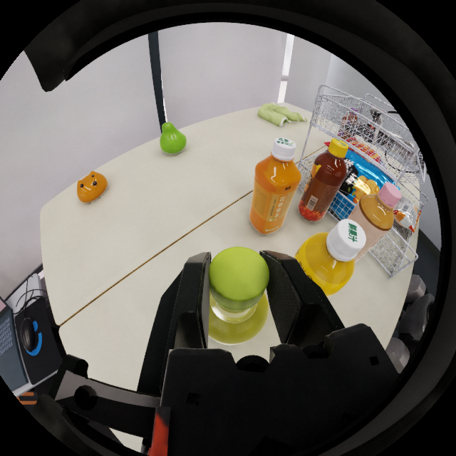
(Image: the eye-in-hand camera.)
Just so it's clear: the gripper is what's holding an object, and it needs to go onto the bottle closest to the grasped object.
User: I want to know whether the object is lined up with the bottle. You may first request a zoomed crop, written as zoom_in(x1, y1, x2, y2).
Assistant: zoom_in(190, 240, 290, 340)
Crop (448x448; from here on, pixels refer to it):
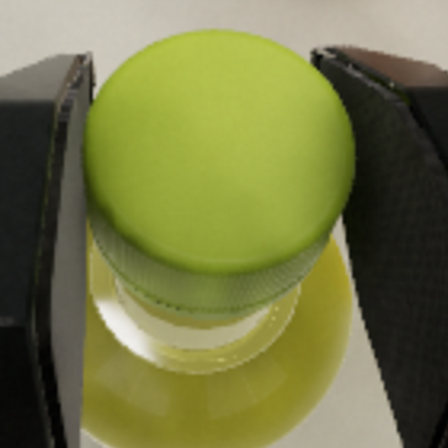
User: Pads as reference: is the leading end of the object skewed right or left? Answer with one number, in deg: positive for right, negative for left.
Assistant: 0
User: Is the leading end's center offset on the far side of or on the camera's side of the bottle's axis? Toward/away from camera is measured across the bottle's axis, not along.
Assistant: Far side
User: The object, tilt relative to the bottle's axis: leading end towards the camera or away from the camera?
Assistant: Towards
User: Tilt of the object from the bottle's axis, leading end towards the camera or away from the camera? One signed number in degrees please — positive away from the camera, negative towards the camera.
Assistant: -4
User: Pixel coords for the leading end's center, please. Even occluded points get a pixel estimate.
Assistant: (209,204)
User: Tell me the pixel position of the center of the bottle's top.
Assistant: (202,239)
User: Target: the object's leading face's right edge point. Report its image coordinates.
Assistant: (328,222)
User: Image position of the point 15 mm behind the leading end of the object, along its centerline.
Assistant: (218,152)
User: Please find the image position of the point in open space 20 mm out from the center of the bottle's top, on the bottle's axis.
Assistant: (210,188)
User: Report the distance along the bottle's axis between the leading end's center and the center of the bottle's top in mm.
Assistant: 8.5 mm
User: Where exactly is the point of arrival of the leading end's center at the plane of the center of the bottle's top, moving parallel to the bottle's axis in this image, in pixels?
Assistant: (206,225)
